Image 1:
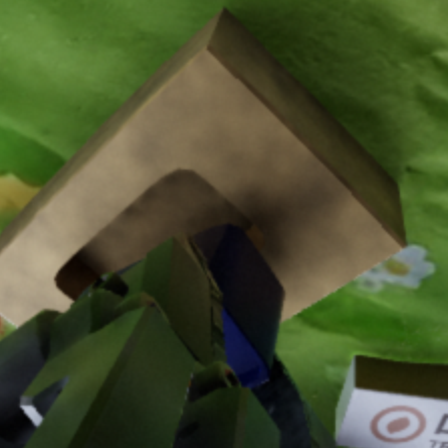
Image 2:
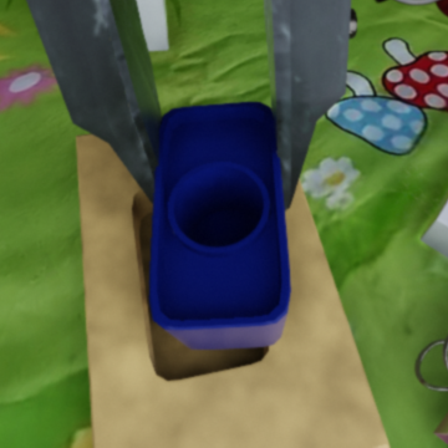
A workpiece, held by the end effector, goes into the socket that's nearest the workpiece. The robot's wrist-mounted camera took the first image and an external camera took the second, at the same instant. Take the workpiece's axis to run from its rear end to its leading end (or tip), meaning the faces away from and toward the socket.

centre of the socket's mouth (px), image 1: [152, 262]

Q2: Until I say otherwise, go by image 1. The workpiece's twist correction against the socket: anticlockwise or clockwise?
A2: The twist correction is anticlockwise.

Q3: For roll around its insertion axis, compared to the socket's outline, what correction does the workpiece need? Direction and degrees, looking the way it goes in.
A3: Counterclockwise 10°

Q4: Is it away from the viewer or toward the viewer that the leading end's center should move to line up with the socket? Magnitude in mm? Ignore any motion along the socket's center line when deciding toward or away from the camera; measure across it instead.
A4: toward, 3.0 mm

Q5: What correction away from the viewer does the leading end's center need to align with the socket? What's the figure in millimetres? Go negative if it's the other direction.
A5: -3.0

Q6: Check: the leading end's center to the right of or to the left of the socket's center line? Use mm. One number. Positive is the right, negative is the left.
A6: +7.9

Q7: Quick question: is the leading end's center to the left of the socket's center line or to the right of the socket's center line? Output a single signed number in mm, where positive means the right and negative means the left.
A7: +7.9
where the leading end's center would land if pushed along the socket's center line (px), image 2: [229, 255]
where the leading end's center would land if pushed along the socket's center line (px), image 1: [182, 282]
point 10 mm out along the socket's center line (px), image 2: [193, 248]

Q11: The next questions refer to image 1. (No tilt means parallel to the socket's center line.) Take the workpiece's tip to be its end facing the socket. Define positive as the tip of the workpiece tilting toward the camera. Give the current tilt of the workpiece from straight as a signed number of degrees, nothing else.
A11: -2

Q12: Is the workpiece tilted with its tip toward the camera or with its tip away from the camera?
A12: It's tilted 2° with its tip away from the camera.

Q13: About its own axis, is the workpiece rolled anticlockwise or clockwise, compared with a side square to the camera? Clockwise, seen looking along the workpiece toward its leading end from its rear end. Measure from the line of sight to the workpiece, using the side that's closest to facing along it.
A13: clockwise
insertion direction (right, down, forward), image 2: [-0.03, 0.52, 0.85]
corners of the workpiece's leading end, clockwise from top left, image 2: [182, 170], [271, 164], [286, 347], [178, 352]
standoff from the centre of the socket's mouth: 3.4 mm
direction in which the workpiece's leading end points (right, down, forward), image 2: [0.08, 0.47, 0.88]
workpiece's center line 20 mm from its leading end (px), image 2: [220, 212]
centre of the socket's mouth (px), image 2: [195, 266]
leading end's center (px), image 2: [229, 250]
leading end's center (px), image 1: [179, 292]

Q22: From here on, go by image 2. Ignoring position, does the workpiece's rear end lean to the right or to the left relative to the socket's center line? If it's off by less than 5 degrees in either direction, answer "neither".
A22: left
